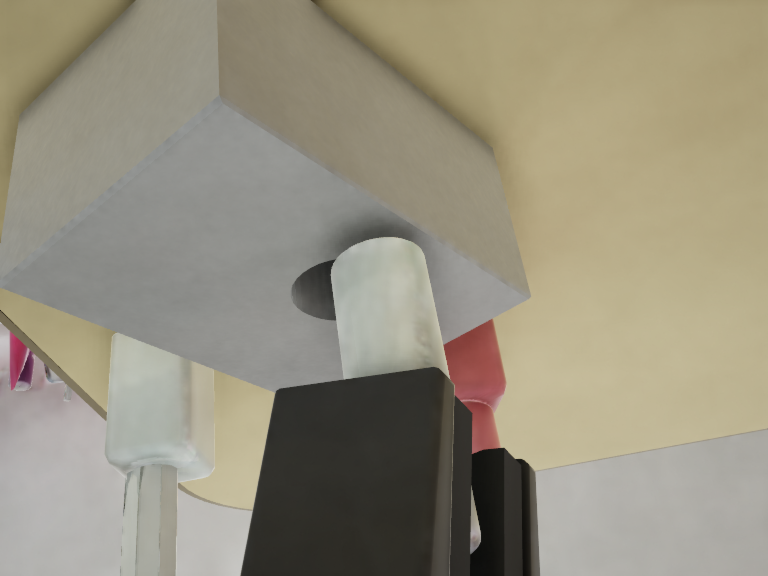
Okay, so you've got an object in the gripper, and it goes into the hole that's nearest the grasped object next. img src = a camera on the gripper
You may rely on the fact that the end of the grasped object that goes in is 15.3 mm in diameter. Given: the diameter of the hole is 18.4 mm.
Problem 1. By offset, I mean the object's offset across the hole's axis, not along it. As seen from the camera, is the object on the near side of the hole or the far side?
near
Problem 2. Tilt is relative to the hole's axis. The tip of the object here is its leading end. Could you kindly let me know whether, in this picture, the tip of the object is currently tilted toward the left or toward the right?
The tip is tilted toward the left.
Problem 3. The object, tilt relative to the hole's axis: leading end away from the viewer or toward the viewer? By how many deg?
0 degrees
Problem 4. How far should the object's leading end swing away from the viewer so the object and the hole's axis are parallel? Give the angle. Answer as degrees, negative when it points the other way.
0
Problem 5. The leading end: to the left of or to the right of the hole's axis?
right
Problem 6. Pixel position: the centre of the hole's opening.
[345, 290]
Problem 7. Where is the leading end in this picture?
[376, 259]
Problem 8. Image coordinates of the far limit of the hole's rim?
[350, 319]
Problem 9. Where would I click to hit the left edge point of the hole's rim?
[290, 297]
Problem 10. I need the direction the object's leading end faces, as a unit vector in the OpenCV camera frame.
[-0.15, -0.81, 0.56]
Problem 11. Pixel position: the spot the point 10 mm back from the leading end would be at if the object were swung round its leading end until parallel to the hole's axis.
[384, 313]
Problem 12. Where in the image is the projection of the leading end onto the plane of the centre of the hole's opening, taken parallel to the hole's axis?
[374, 244]
